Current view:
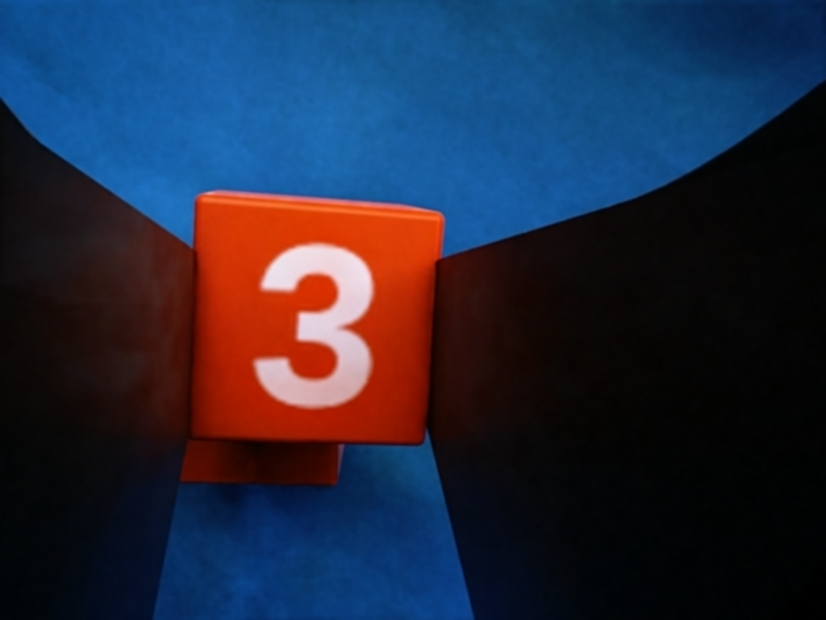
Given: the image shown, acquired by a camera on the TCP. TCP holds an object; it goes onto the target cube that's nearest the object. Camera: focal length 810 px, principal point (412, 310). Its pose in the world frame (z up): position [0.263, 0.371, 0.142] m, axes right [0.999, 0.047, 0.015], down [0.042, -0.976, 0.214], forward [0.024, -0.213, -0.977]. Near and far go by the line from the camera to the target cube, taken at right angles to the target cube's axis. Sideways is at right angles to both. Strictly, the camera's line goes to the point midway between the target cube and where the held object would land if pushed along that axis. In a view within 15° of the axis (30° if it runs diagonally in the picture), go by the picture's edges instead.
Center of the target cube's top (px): (249, 403)
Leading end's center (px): (305, 293)
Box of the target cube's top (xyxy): [155, 313, 339, 488]
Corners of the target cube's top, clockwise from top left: (155, 313), (339, 318), (338, 488), (161, 485)
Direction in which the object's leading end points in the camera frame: [-0.17, -0.16, 0.97]
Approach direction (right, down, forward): [-0.01, -0.21, 0.98]
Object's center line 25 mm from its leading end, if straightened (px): (283, 331)
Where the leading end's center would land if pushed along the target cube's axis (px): (308, 287)

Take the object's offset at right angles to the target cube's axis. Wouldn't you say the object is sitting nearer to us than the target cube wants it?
Yes

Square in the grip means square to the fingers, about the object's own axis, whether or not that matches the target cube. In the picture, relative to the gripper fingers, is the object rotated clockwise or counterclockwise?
It's rotated clockwise.

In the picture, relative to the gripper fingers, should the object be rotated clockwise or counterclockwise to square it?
It should be rotated counterclockwise.

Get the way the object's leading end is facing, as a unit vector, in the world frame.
[-0.15, -0.06, -0.99]

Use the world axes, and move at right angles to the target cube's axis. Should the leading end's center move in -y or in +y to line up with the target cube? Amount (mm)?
-y, 20 mm

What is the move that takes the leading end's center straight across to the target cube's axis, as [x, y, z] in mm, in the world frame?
[-9.6, -20.0, 0.0]

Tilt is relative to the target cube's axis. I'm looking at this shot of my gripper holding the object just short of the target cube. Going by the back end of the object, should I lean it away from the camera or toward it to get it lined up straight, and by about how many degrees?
Away from the camera, 7.2°

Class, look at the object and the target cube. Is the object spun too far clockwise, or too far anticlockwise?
clockwise

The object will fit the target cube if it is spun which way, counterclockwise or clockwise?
counterclockwise

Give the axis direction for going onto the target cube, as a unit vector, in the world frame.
[0.00, 0.00, -1.00]
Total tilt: 9.5°
